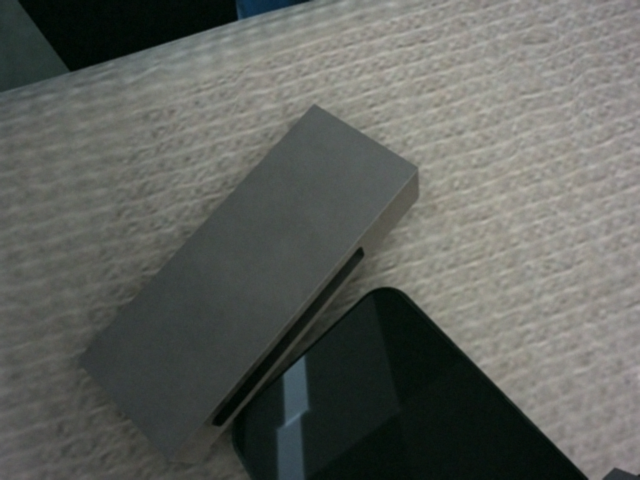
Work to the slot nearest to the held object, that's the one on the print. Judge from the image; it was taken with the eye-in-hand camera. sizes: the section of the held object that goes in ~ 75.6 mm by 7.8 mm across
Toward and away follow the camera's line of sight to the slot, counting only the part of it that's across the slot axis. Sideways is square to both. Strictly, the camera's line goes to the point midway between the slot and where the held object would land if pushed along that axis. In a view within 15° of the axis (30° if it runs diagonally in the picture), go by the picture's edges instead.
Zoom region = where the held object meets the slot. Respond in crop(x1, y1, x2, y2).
crop(120, 110, 490, 480)
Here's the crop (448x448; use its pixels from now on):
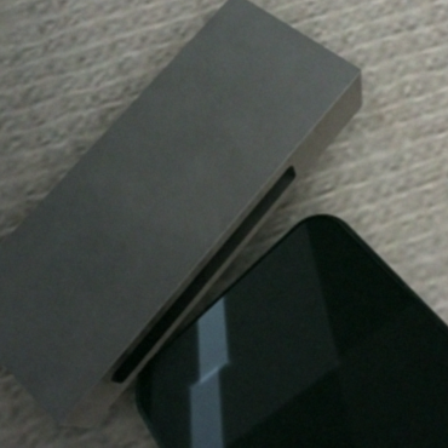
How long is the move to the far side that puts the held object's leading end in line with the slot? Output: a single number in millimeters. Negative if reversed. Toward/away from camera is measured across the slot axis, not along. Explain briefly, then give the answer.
Leading end at [226, 293], slot at [208, 272]
Gap along the axis ≈ 8.8 mm
Pushed straight in, it lands at [203, 274]
Its miss has a component of 2.1 px to the near side
Scale that way ≈ 1.15 px/mm
Offset = 2.1 / 1.15 = 1.8 mm
Answer: 1.8
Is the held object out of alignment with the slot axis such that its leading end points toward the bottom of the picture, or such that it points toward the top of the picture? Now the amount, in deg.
Up, 11°
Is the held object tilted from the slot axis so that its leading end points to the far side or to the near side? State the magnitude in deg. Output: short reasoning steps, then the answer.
If it were straight, the held object would be seen about 73° from end-on
It's seen about 63° from end-on
Its rear end leans 73 - 63 = 10° to the near side, so its leading end points to the far side
Answer: Far side, 10°
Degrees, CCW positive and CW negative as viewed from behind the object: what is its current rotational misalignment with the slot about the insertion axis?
6°
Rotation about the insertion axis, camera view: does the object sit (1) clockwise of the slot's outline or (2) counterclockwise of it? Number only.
2
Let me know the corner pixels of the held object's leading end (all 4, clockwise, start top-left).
[133, 370], [307, 210], [315, 219], [147, 374]
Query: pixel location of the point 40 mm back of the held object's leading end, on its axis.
[314, 410]
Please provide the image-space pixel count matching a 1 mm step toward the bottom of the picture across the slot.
3.5
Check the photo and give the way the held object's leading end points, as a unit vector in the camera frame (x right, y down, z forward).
[-0.56, -0.60, 0.57]
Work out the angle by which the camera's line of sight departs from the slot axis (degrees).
71°
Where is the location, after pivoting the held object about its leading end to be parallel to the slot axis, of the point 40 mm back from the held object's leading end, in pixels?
[340, 390]
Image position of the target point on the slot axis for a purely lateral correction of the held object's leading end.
[230, 291]
